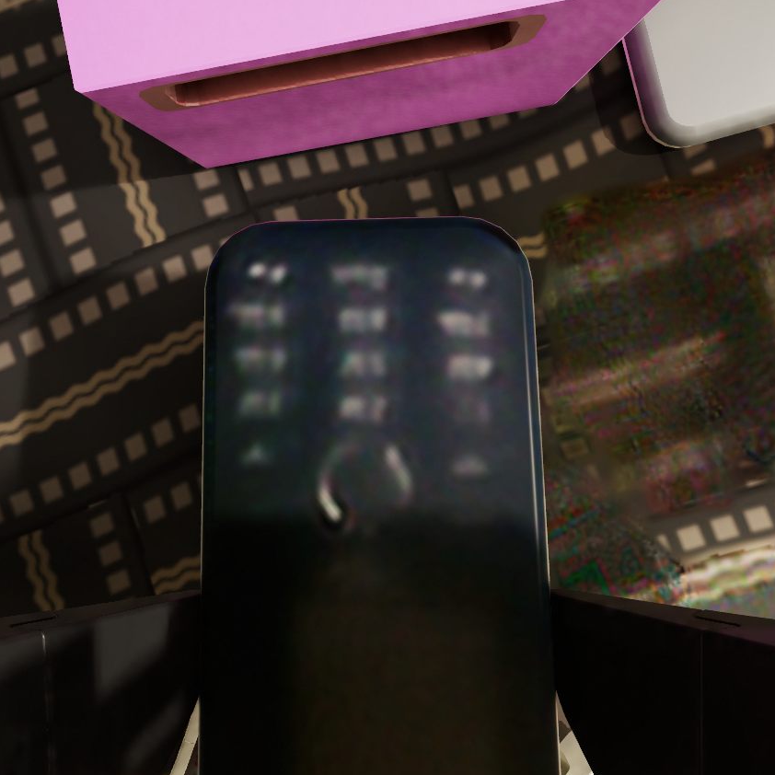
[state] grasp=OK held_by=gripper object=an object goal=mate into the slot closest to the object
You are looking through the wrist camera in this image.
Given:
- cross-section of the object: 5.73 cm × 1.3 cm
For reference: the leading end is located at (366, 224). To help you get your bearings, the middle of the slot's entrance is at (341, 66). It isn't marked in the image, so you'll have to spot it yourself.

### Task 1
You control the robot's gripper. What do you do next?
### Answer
Tilt the object's rear end 8 deg right and 13 deg away from the camera, pivoting on its leading end. Roll it 2 deg counterclockwise, as seen from its rear end. Shift the object 9.6 mm towards the camera. Then slide it straight in.
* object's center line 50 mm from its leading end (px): (372, 506)
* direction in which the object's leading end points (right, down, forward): [-0.02, -0.99, 0.15]
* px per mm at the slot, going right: 6.0
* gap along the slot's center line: 25.7 mm
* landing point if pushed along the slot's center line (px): (342, 82)
